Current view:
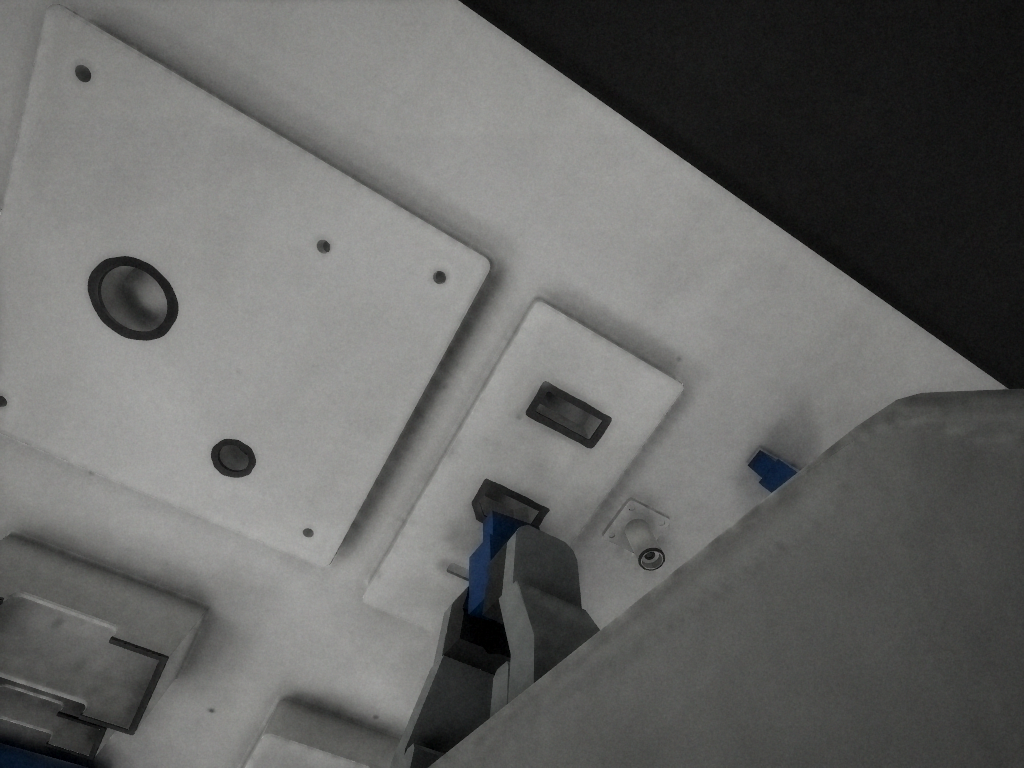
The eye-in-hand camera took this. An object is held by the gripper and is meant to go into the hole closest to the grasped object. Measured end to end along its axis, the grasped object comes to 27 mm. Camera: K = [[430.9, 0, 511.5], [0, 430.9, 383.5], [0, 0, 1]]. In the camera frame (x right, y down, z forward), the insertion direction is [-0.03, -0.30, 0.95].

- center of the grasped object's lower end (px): (509, 526)
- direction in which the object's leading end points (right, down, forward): [-0.06, -0.55, 0.83]
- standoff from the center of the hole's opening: 4 mm
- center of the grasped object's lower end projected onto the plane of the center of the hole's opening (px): (509, 518)
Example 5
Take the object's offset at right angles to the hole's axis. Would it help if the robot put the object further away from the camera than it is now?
No
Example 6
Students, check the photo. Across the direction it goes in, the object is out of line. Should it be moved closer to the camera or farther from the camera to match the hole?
Closer
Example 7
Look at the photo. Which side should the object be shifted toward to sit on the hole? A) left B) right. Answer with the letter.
A
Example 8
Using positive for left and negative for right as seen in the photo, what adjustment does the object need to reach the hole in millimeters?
+1 mm
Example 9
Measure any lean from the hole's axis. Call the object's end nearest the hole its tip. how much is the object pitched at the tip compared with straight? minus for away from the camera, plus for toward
+16°
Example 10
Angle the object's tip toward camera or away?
away
